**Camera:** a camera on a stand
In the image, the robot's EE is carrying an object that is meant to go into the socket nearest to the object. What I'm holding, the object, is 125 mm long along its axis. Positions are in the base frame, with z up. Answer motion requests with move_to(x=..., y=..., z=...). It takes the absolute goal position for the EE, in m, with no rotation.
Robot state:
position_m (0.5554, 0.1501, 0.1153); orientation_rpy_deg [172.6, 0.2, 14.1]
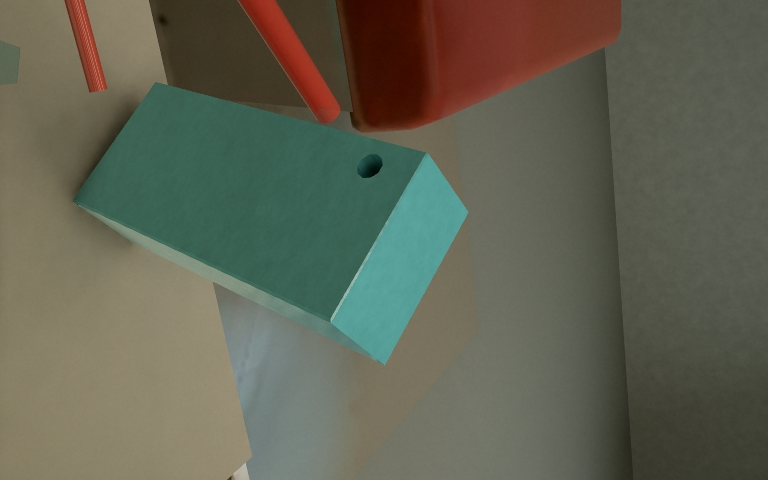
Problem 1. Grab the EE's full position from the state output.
(0.5554, 0.1501, 0.1153)
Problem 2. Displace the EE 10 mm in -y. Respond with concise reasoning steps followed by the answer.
Now at (0.5554, 0.1501, 0.1153)
Move by (0.0000, -0.0100, 0.0000)
x: 0.5554 + 0.0000 = 0.5554
y: 0.1501 - 0.0100 = 0.1401
z: 0.1153 + 0.0000 = 0.1153
So: move_to(x=0.5554, y=0.1401, z=0.1153)
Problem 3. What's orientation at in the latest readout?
[172.6, 0.2, 14.1]
